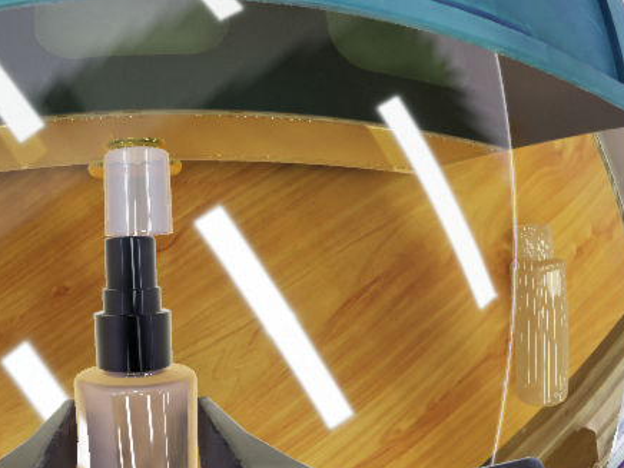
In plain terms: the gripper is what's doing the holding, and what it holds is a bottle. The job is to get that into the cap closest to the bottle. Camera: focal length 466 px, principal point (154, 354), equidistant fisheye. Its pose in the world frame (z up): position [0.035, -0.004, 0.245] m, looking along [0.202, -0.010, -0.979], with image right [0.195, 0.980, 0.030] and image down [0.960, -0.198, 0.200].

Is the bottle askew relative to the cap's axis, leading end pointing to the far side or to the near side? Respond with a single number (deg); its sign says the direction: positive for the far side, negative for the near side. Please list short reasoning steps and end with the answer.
Leading end at (129, 237)
50 mm back along its center line: (136, 404)
If it were straight, that would be at (136, 403)
The difference has a component of 0.8 px to the near side
At about 0.99 px/mm, that's 0.8 / 0.99 = 0.8 mm
Its rear end leans asin(0.8 / 50) = 1° that way, so its leading end points to the far side
Final answer: 1
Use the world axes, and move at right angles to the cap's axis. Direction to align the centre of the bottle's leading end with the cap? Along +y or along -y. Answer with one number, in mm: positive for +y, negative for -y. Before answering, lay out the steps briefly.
Move right ≈ 2.7 mm, along [0.16, 0.99, -0.01]
Move to the far side ≈ -0.3 mm, along [0.00, -0.01, -1.00]
y: 2.7 × 0.99 + -0.3 × -0.01 = 2.7 mm
Final answer: 2.7
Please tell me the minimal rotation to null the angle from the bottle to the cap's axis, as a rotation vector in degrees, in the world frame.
[0, 1, 0]
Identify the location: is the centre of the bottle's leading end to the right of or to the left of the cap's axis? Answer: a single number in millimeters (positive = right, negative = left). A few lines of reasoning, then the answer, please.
Leading end at (129, 237), cap at (138, 234)
Gap along the axis ≈ 0.9 mm
Pushed straight in, it lands at (129, 234)
Its miss has a component of 9.4 px left
Scale that way ≈ 3.46 px/mm
Offset = 9.4 / 3.46 = 2.7 mm
Final answer: -2.7
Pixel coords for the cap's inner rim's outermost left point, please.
(108, 235)
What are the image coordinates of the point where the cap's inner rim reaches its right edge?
(169, 233)
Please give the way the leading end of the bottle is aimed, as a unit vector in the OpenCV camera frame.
[-0.03, -0.98, -0.18]
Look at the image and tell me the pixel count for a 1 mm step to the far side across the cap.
0.2
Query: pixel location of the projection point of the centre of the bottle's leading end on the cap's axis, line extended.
(139, 237)
